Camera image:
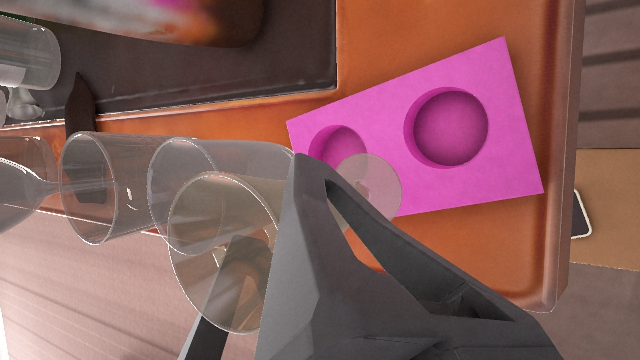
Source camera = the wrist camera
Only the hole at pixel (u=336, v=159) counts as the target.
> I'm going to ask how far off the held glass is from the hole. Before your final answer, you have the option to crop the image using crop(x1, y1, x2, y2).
crop(170, 0, 520, 350)
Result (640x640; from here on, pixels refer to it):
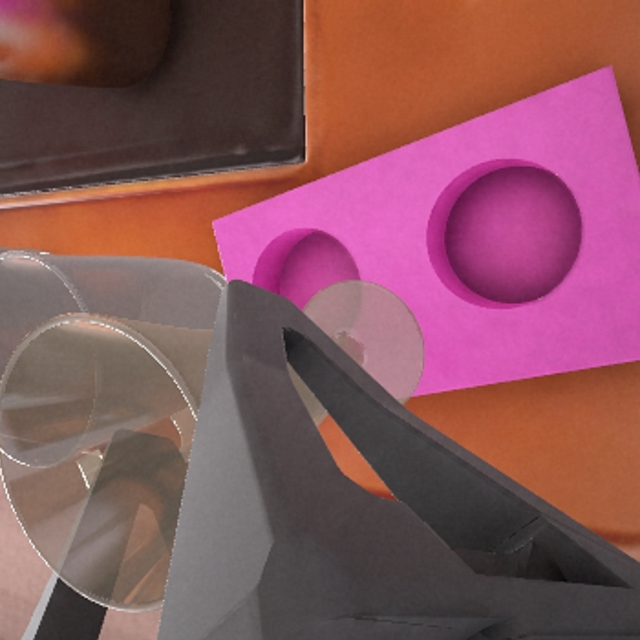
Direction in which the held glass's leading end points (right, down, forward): [0.52, -0.12, 0.85]
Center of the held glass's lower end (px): [357, 349]
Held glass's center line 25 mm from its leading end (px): [319, 364]
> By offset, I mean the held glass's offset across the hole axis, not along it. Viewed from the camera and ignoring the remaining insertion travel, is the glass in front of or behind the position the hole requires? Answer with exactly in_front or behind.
in_front
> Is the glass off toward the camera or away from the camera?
toward the camera
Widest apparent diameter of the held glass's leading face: 141 px
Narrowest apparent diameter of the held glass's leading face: 127 px
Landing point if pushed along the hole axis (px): [380, 341]
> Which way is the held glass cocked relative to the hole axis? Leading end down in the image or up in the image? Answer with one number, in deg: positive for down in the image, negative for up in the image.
0
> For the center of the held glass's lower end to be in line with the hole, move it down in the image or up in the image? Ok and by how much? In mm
22.3 mm up
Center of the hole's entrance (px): [304, 290]
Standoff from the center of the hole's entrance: 18.9 mm
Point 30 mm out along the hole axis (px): [256, 297]
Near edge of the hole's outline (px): [359, 275]
